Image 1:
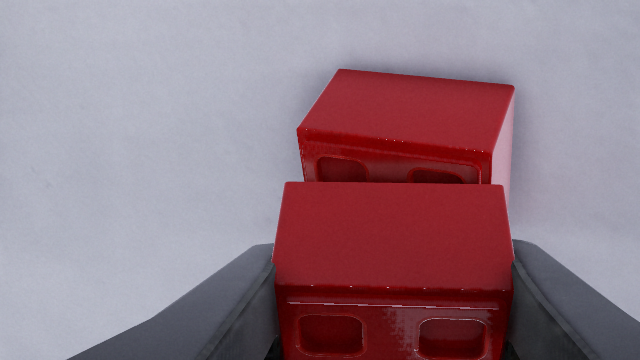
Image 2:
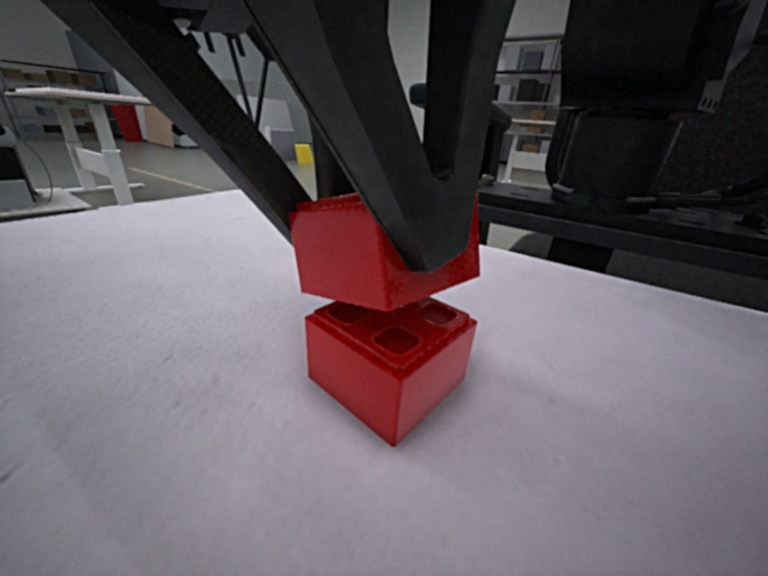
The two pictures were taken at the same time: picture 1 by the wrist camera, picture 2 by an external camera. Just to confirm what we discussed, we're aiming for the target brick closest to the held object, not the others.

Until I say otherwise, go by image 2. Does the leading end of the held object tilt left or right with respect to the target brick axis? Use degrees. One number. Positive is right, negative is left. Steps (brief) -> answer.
Leading end at (389, 284)
10 mm back along its center line: (385, 243)
If it were straight, that would be at (392, 245)
The difference has a component of 7.4 px left
At about 4.35 px/mm, that's 7.4 / 4.35 = 1.7 mm
Its back end leans asin(1.7 / 10) = 10° that way, so its leading end points right
So: 10

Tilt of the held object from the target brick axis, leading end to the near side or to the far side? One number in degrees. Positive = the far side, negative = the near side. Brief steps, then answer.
Leading end at (389, 284)
10 mm back along its center line: (385, 243)
If it were straight, that would be at (392, 245)
The difference has a component of 3.5 px to the far side
At about 1.48 px/mm, that's 3.5 / 1.48 = 2.4 mm
Its back end leans asin(2.4 / 10) = 14° that way, so its leading end points to the near side
So: -14

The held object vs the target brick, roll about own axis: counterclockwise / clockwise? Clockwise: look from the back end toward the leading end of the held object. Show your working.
Across its leading end, its midline runs from (336, 301) to (430, 272)
Matched to the target brick, that would run from (339, 301) to (426, 271)
So it's rolled about 4° clockwise
So: clockwise

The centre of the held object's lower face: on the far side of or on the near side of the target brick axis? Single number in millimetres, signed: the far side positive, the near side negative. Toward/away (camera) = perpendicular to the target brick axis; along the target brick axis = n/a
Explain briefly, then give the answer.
Image 2: leading end at (389, 284), target brick at (393, 312)
Image 1: leading end at (391, 256), target brick at (390, 224)
Let g be the gap along the axis, d the offset away from image 2's camera, and s the offset to the right in image 2
s ≈ -1.4 mm
In image 2 it looks 6.6 mm out along the axis: 0.85 g + 0.52 d + 0.01 s = 6.6
In image 1 it looks 2.1 mm across the axis (right is positive): 0.87 d - 0.5 s = 2.1
Solving: g = 6.8 mm, d = 1.6 mm
So: 1.6
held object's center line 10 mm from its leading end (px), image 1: (390, 307)
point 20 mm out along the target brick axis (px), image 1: (349, 313)
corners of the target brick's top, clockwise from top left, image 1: (298, 141), (480, 165), (477, 302), (318, 271)
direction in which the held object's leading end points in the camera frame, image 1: [0.08, -0.67, 0.74]
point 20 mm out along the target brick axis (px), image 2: (399, 234)
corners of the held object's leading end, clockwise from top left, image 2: (300, 292), (390, 268), (481, 276), (387, 312)
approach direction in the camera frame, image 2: [-0.06, 0.89, 0.46]
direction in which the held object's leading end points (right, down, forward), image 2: [0.10, 0.97, 0.23]
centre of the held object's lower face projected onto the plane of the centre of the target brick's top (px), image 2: (387, 308)
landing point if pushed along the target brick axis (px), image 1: (403, 228)
